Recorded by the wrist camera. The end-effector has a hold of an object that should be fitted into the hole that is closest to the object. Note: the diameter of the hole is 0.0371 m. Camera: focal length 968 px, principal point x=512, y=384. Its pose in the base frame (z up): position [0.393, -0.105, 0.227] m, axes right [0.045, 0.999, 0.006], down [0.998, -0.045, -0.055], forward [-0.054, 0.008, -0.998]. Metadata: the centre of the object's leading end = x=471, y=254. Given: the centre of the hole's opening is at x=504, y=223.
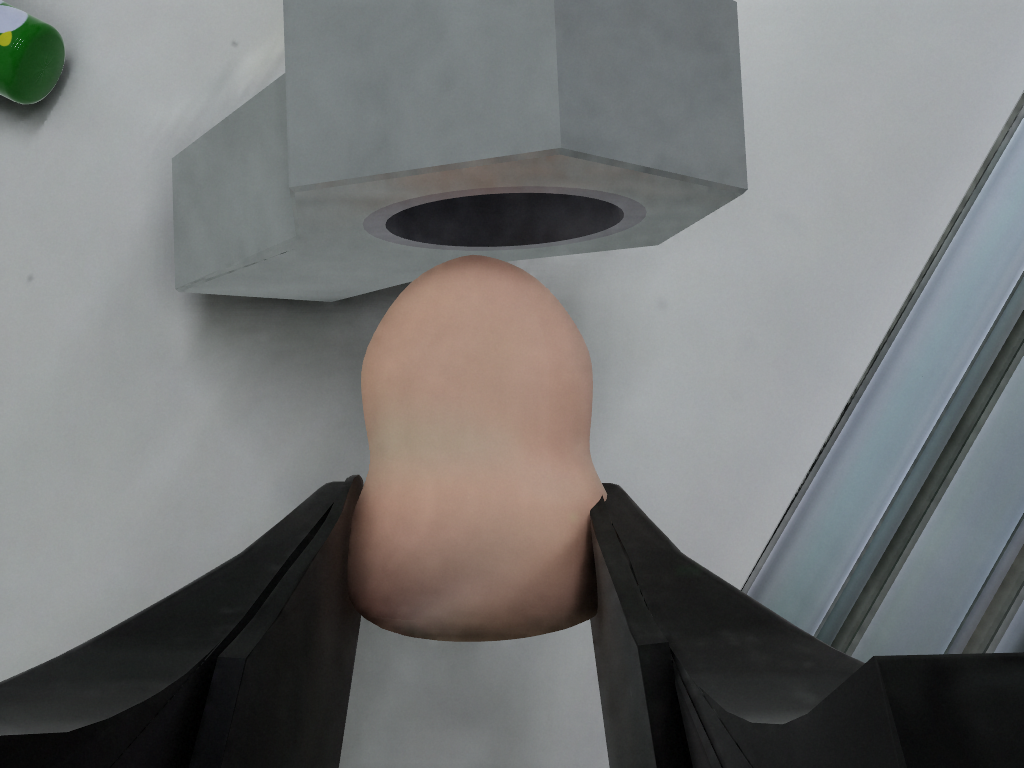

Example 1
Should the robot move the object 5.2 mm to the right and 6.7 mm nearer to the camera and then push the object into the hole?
No. That move goes the wrong way. Move the object 5.2 mm to the right and 6.7 mm further from the camera. Then slide it straight in.

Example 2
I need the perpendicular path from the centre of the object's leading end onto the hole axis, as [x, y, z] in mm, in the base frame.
[0.0, 5.2, -6.8]

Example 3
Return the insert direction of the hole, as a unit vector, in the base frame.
[-1.00, 0.00, 0.00]

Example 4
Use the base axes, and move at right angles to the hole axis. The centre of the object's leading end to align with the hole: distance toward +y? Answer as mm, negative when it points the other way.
5.2

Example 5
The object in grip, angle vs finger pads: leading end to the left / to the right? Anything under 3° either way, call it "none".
none

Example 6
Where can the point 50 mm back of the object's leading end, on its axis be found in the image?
x=487, y=593

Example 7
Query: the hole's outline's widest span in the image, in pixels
238 px

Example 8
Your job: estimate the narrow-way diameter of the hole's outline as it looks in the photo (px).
53 px

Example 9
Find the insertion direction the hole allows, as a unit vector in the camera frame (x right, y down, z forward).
[-0.04, -1.00, 0.05]

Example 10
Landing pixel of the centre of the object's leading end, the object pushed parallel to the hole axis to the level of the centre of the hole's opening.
x=470, y=214

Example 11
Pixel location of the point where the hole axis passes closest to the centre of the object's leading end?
x=506, y=261
